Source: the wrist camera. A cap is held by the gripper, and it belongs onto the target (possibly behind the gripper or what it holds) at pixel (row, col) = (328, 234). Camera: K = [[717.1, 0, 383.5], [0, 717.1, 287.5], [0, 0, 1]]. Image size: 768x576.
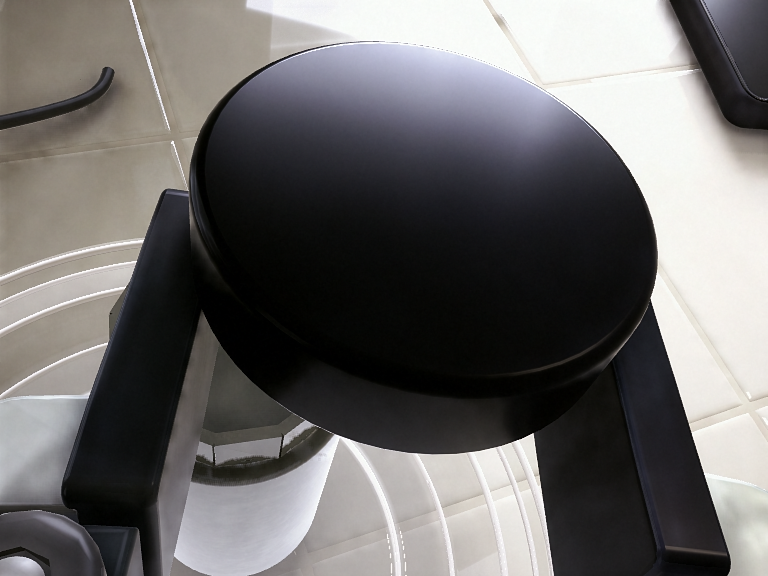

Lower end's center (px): (409, 259)
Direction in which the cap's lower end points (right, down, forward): [-0.19, 0.60, 0.77]
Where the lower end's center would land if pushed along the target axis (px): (353, 412)
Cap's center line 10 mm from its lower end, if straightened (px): (430, 200)
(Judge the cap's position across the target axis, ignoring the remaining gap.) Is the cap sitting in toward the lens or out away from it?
in
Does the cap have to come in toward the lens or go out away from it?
out
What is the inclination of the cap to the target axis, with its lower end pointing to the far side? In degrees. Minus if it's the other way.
-5
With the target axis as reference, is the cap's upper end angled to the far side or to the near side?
Far side
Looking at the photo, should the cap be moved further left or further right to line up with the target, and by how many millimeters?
Further left, 21 mm
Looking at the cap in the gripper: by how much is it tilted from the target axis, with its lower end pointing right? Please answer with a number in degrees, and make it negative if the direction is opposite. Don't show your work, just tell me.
0
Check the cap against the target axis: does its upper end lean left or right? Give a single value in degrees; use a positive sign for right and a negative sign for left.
0
